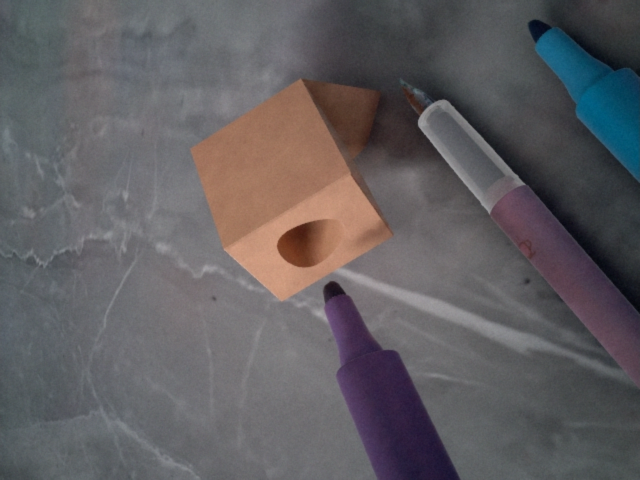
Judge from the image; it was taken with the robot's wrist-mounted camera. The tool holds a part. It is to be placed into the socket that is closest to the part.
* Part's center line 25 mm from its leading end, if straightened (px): [365, 364]
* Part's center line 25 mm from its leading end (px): [366, 364]
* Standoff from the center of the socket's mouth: 9.2 mm

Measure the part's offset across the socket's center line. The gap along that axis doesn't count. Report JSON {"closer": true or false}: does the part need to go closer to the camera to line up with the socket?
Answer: {"closer": true}

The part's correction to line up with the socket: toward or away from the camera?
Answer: Toward
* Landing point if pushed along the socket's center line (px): [317, 254]
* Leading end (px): [329, 281]
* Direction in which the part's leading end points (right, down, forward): [-0.33, -0.72, 0.62]

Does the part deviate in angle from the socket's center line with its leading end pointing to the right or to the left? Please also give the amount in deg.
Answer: 0.2 degrees left
